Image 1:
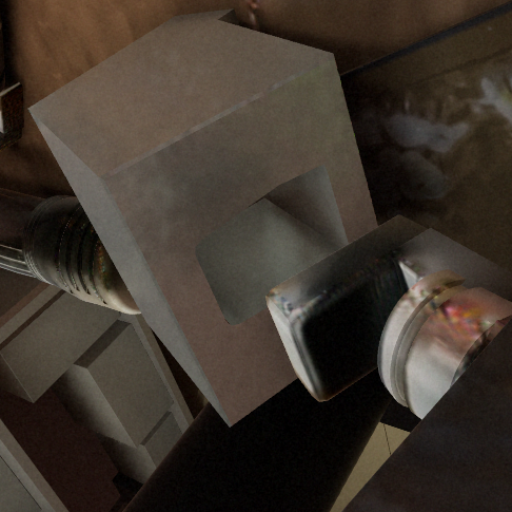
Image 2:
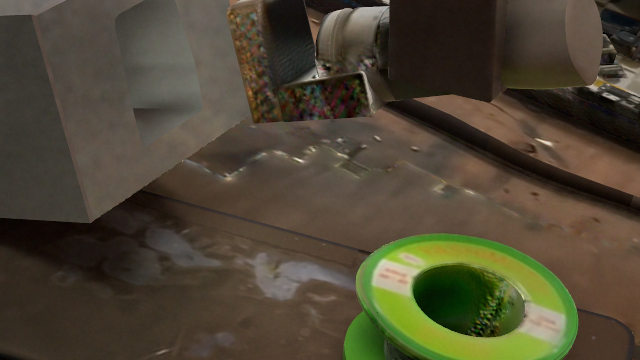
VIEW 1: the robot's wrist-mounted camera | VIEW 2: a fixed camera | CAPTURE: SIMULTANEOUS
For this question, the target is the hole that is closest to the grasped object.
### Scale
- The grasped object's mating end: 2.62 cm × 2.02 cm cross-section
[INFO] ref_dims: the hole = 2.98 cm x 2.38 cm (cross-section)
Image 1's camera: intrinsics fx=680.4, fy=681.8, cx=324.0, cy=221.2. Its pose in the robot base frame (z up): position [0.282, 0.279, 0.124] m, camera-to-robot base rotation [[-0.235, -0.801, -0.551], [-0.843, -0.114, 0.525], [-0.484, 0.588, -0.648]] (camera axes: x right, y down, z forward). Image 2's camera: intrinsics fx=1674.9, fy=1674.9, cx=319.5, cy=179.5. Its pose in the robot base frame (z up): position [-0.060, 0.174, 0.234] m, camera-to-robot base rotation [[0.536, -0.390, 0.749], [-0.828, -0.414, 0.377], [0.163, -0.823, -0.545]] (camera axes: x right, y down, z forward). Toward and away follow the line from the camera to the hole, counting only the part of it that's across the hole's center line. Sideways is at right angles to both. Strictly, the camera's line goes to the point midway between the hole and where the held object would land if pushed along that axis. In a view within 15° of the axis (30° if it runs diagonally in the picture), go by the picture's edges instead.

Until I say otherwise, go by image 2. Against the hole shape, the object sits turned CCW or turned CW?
CW

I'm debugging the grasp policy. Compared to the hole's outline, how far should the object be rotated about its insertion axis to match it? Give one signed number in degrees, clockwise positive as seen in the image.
-2°

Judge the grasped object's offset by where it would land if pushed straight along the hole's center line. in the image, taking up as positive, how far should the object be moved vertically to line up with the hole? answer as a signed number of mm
-2.2 mm

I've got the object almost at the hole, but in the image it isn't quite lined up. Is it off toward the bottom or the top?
top

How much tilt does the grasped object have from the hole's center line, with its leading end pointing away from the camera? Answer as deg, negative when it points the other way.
-4

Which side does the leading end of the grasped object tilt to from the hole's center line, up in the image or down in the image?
down

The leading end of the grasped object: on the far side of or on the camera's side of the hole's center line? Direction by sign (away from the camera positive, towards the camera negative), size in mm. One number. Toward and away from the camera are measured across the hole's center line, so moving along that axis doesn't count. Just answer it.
2.5

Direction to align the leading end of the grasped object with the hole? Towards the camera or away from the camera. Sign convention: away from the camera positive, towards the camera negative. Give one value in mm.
-2.5

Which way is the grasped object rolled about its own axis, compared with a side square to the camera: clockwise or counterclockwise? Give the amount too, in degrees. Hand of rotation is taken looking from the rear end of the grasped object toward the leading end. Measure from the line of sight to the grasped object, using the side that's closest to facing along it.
counterclockwise, 15 degrees

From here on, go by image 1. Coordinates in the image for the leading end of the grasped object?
(343, 294)

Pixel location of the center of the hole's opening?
(277, 247)

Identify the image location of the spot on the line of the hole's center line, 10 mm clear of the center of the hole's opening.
(305, 268)

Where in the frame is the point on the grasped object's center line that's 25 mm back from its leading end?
(443, 369)

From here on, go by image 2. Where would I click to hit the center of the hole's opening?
(159, 65)

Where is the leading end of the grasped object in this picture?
(254, 53)

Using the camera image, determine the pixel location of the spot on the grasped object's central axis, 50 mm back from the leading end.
(464, 31)

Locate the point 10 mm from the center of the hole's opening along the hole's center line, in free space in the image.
(194, 64)

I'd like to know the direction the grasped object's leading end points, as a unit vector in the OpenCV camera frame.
[-0.85, 0.05, 0.52]

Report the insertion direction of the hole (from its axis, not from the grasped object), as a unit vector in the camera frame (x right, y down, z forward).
[-0.82, -0.03, 0.57]

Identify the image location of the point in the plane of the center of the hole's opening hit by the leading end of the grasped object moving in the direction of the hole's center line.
(166, 55)

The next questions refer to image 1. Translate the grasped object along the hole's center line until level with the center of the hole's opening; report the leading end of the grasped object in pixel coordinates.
(267, 238)

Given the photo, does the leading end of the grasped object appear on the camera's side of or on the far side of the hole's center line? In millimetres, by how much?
camera's side, 3.3 mm

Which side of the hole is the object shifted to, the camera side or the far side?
The camera side, 3.3 mm.
